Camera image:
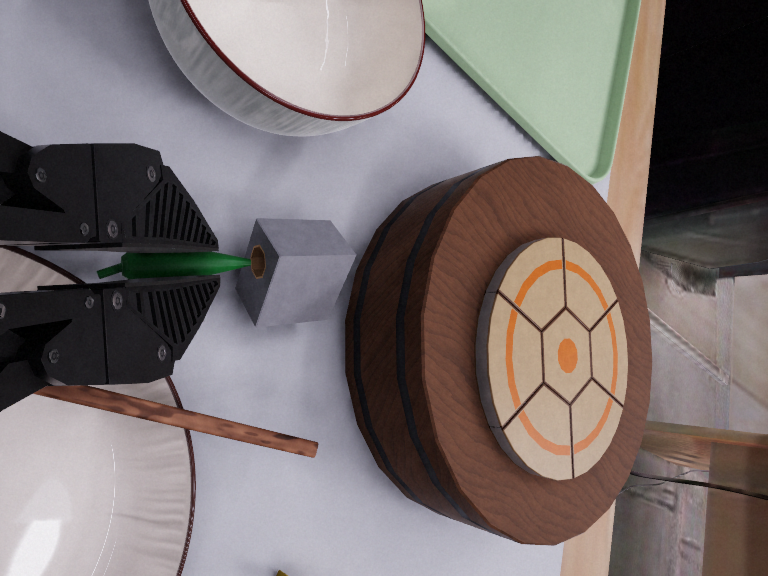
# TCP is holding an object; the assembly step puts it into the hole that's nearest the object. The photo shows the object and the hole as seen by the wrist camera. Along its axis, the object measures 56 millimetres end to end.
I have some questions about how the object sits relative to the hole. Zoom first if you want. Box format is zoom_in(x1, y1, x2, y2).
zoom_in(120, 190, 280, 350)
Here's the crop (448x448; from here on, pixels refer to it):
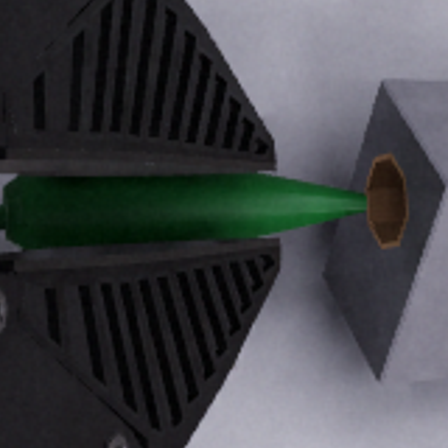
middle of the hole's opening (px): [386, 201]
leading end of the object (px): [365, 202]
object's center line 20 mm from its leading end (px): [225, 206]
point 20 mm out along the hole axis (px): [255, 204]
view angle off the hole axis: 65°
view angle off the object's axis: 73°
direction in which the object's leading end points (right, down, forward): [0.86, -0.06, 0.51]

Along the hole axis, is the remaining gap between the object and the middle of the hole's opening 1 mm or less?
no
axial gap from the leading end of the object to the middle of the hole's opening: 4 mm
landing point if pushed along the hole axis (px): [388, 201]

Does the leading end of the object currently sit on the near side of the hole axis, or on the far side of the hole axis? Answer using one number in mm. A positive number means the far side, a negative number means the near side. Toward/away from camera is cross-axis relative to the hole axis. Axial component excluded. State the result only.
-1

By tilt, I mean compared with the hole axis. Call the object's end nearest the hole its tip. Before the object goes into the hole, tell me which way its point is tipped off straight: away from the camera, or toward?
Toward

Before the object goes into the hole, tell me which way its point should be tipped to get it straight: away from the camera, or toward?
Away
